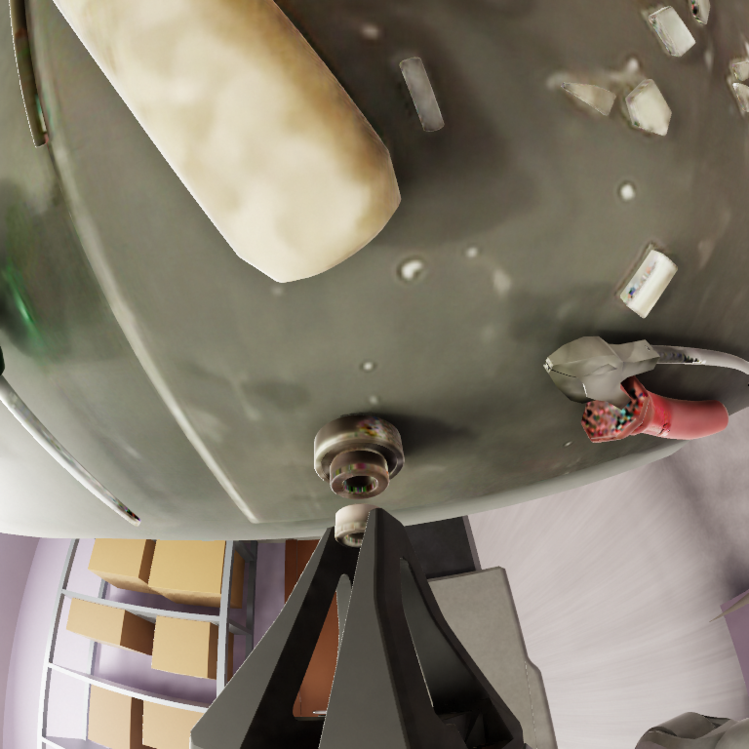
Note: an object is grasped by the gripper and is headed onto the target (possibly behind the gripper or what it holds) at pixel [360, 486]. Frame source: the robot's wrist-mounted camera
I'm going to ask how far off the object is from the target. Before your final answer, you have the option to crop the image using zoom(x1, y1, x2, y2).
zoom(310, 450, 430, 570)
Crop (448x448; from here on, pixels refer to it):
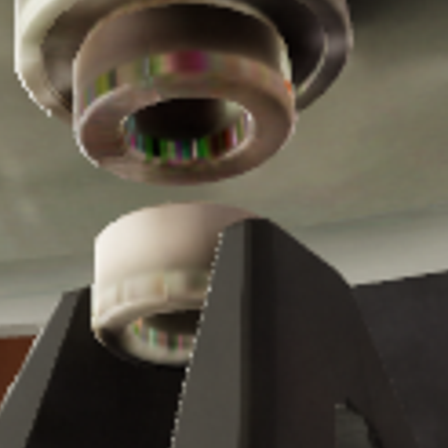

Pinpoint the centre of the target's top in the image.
(187, 137)

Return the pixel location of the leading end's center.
(192, 242)

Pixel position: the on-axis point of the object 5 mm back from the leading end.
(193, 295)

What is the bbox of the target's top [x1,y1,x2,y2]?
[75, 75, 298, 190]

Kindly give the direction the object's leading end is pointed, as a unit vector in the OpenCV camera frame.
[-0.03, -0.65, 0.76]

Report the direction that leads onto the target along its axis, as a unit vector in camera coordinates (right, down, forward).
[-0.10, -0.66, 0.75]

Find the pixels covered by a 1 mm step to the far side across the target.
6.0

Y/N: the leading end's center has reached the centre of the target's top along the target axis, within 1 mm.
No

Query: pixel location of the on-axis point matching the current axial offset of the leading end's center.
(195, 226)

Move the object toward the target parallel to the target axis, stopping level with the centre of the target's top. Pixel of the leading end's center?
(184, 154)

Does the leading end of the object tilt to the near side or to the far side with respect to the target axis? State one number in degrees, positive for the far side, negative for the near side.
+1

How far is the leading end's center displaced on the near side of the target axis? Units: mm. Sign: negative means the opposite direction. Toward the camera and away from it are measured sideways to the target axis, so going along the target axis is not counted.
-2.8

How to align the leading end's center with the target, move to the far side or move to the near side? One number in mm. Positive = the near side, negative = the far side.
+2.8

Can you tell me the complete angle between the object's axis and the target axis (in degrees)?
4
